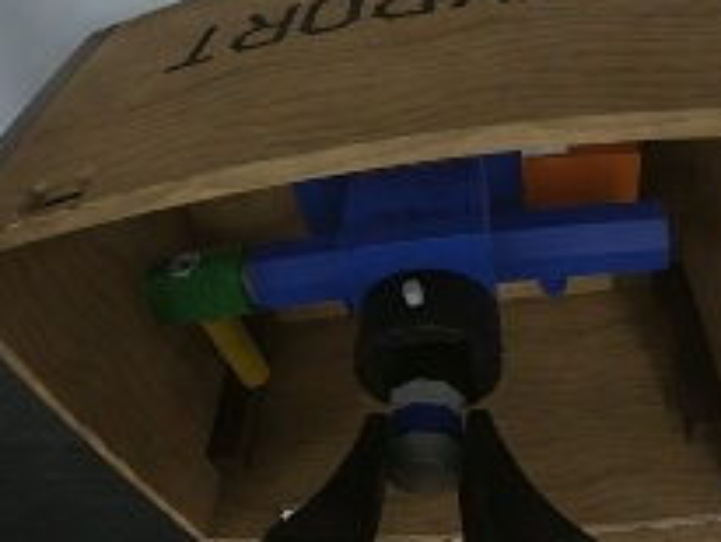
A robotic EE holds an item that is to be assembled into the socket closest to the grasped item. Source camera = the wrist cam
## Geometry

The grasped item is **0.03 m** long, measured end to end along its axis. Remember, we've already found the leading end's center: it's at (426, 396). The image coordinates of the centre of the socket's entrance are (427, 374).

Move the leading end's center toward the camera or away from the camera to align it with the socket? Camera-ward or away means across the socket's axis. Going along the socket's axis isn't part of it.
Toward
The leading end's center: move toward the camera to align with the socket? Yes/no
Yes
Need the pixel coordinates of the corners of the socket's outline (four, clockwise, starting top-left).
(370, 348), (468, 339), (479, 399), (392, 405)
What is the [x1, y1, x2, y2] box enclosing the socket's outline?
[370, 339, 479, 405]
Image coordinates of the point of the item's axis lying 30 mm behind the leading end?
(423, 481)
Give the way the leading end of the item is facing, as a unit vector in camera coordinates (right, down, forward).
[0.06, -0.81, 0.59]
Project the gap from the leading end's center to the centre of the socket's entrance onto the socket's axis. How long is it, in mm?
0.7 mm
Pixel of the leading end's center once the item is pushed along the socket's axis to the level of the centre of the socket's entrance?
(426, 394)
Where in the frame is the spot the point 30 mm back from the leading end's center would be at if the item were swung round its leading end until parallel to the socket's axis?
(423, 482)
